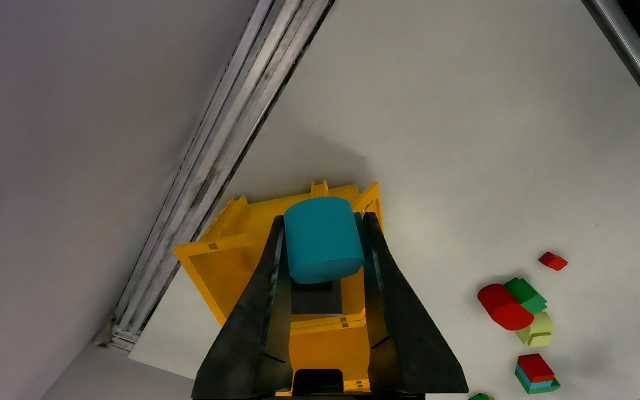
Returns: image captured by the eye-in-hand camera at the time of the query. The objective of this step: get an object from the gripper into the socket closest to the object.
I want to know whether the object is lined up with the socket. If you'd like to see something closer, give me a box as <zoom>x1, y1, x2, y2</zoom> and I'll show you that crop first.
<zoom>260, 190, 450, 380</zoom>
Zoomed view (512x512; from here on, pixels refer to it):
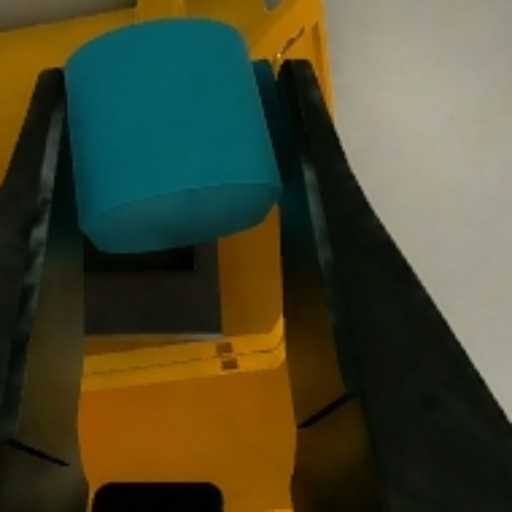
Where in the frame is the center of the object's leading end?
(171, 184)
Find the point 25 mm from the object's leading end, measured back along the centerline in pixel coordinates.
(169, 159)
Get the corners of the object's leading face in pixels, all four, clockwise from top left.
(134, 131), (188, 122), (211, 241), (152, 252)
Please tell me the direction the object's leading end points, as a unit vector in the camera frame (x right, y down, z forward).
[0.03, 0.45, 0.89]
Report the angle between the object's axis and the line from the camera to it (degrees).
13
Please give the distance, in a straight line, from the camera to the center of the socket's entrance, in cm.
24.0 cm
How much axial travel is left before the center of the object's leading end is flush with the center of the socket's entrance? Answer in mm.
Hard to tell from this far: roughly 56 to 81 mm. A closer look would help.
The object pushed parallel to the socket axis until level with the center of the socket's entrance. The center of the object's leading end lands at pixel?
(176, 242)
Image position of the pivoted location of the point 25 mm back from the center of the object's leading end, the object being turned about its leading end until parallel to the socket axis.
(168, 150)
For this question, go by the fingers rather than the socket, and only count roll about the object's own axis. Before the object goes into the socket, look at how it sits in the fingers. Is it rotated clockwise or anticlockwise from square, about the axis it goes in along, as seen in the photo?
It's rotated anticlockwise from square.
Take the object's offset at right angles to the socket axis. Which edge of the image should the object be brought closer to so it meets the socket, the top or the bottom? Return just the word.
top
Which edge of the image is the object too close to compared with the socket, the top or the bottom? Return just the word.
bottom
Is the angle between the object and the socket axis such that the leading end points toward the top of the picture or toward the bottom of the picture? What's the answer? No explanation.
Up
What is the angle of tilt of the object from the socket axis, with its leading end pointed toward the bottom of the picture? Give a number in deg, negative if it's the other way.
-5
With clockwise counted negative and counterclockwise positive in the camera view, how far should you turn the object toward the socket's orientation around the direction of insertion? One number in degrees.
-9°
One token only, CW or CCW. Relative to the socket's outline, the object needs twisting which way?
CW
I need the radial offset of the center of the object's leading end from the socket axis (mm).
17.8
